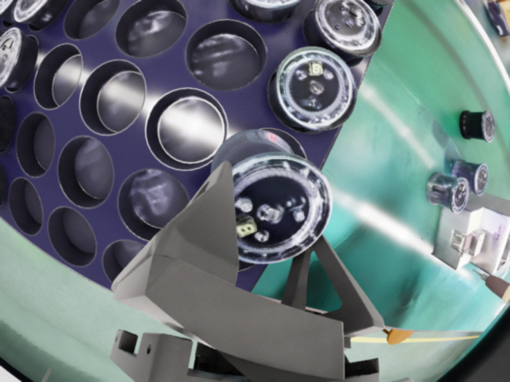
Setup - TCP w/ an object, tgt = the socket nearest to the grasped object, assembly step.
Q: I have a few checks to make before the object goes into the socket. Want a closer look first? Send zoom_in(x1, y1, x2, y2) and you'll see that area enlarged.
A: zoom_in(160, 70, 350, 260)
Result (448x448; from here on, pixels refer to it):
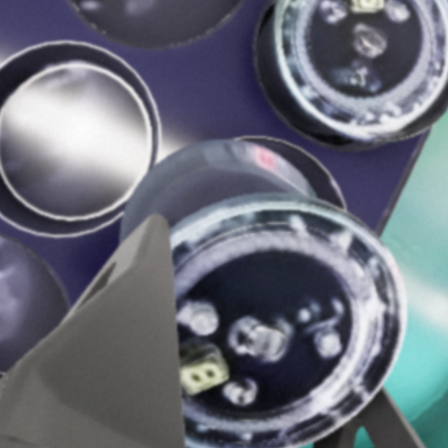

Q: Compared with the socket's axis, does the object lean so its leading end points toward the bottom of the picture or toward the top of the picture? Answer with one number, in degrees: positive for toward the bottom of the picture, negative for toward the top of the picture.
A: -12

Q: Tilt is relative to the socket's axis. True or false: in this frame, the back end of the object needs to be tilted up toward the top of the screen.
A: True
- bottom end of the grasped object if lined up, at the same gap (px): (266, 240)
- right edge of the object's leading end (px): (315, 234)
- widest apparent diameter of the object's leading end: 198 px
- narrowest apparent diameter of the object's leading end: 182 px
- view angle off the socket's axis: 14 degrees
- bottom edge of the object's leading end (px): (217, 324)
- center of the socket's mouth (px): (256, 233)
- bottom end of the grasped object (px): (220, 237)
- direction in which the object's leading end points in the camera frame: [-0.16, -0.44, 0.89]

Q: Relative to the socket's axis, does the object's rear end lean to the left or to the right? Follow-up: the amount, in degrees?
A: 1 degree right
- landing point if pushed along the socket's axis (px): (214, 230)
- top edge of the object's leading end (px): (224, 138)

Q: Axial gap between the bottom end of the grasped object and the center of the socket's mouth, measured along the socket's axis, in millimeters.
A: Hard to tell from nearly end-on: roughly 13 to 35 mm. A look from the side would help.
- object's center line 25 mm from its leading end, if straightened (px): (231, 249)
